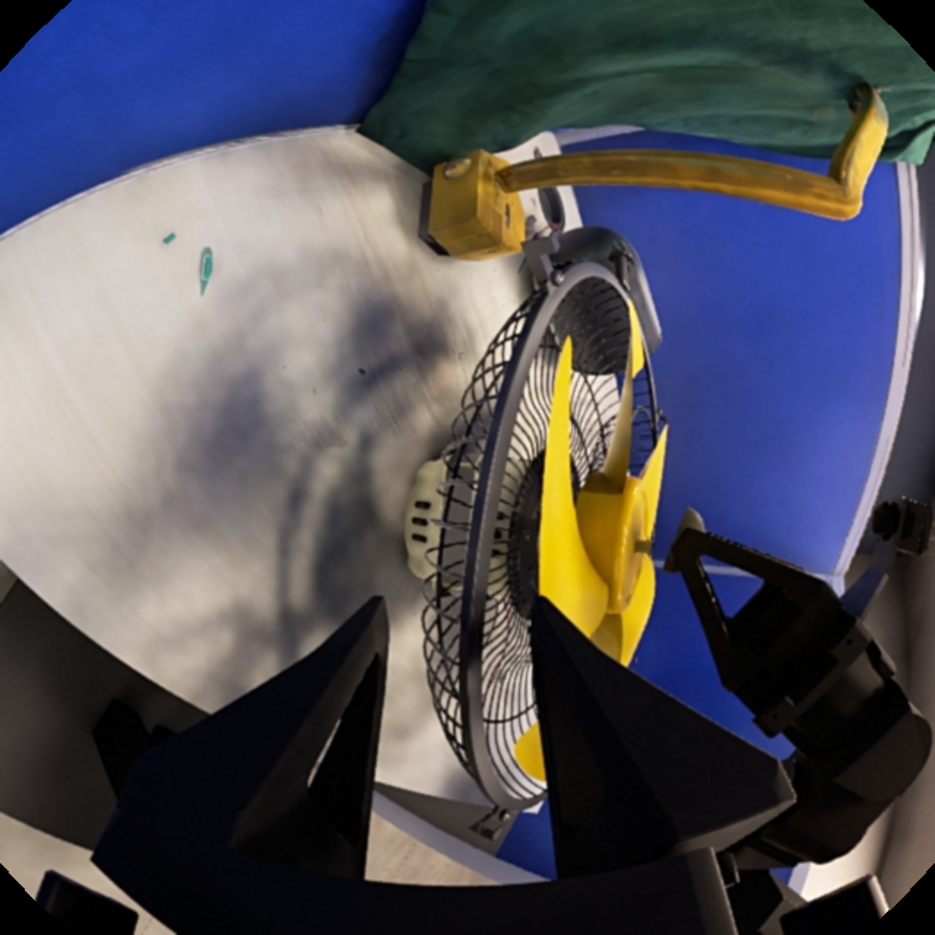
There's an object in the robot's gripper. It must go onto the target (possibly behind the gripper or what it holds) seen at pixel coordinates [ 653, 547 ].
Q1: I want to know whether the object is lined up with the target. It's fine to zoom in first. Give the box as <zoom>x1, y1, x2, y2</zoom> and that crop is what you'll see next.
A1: <zoom>560, 470, 710, 620</zoom>
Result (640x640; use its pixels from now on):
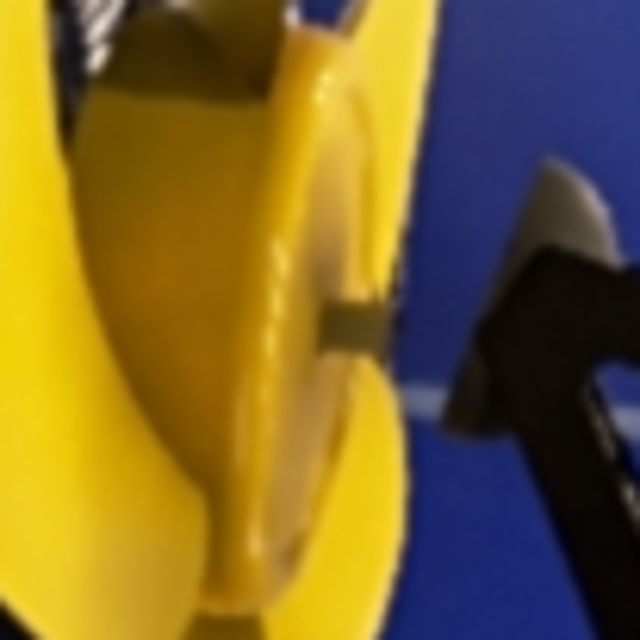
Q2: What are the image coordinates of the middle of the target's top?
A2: (398, 332)
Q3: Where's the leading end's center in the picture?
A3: (492, 295)
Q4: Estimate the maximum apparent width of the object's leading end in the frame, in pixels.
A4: 295 px
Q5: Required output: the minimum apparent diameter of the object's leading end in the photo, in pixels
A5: 12 px
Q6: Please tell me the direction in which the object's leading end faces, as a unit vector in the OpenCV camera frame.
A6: [-0.78, -0.32, 0.53]
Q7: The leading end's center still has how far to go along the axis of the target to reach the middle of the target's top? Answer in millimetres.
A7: 11.8 mm
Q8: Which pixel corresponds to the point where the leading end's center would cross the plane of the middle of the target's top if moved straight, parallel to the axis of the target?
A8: (404, 286)
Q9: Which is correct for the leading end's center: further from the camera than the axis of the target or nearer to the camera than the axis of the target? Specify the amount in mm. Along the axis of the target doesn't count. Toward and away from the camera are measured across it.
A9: Unclear from this view: somewhere between 5.0 mm nearer and 19.0 mm further. I'd look again from closer, or from another side.
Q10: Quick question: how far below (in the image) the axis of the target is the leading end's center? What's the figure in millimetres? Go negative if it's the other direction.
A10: -6.0
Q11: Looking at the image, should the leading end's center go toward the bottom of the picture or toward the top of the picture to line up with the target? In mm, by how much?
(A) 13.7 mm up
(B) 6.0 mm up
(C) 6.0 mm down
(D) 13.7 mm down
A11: C
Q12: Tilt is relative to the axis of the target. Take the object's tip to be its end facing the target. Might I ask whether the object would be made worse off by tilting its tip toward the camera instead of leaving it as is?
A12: Yes
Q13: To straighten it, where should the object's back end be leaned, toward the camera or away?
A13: It should be leaned toward the camera.
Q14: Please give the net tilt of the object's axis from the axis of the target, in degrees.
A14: 16°
